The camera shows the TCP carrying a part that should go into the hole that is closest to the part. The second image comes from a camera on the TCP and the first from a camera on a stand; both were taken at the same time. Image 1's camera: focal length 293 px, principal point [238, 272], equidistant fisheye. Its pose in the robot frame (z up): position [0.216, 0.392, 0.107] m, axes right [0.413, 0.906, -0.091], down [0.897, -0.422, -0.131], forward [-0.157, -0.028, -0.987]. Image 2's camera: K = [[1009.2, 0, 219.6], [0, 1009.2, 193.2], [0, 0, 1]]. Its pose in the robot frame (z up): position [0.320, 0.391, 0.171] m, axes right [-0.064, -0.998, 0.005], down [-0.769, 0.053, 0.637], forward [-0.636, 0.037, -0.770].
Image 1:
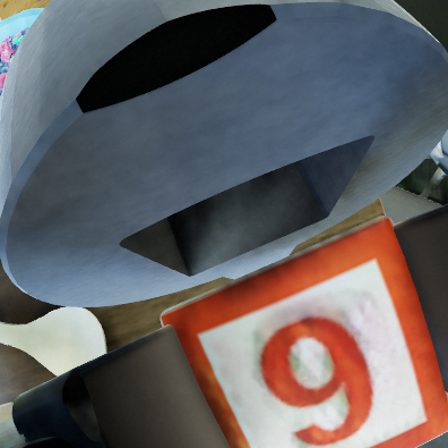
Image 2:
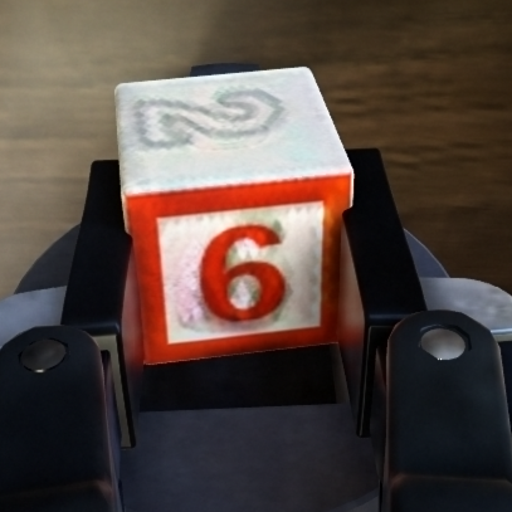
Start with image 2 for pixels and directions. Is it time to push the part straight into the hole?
No. Tilt the part's rear end 6 degrees toward the camera, pivoting on its leading end. Twist it 6 degrees clockwise, as seen from its rear end. Then push it straight in.

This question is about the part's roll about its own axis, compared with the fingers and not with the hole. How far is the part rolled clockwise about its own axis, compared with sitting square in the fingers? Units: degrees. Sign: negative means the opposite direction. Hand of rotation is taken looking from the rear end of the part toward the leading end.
-6

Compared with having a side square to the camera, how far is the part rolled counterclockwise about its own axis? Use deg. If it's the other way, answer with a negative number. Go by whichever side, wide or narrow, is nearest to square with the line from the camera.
6
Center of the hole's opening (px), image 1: [256, 224]
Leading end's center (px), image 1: [274, 266]
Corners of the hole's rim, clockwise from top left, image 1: [112, 242], [377, 133], [326, 218], [190, 277]
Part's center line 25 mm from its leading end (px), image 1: [330, 402]
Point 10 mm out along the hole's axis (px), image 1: [281, 280]
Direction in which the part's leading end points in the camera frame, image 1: [-0.39, -0.92, 0.06]
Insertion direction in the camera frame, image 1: [-0.38, -0.91, 0.16]
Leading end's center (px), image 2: [232, 289]
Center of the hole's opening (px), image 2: [233, 321]
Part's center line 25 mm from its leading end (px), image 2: [227, 150]
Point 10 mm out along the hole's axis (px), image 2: [231, 276]
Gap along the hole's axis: 7 mm
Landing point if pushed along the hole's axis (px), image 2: [233, 323]
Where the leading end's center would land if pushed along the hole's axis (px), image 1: [256, 224]

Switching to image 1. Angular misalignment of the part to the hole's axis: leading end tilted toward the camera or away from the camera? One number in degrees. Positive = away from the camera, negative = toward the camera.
-6

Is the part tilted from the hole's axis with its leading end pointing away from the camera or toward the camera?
Toward
